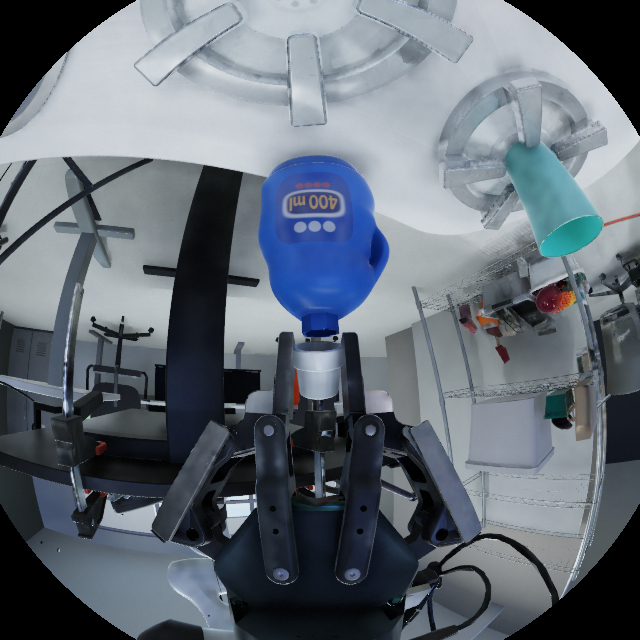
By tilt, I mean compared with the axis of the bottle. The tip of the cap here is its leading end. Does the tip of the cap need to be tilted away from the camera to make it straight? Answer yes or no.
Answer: yes
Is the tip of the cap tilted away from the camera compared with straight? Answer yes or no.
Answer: no
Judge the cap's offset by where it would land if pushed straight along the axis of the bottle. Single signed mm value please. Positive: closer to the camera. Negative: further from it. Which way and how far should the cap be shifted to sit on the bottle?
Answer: -8.3
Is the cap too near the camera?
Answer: Yes
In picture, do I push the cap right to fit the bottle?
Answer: Yes
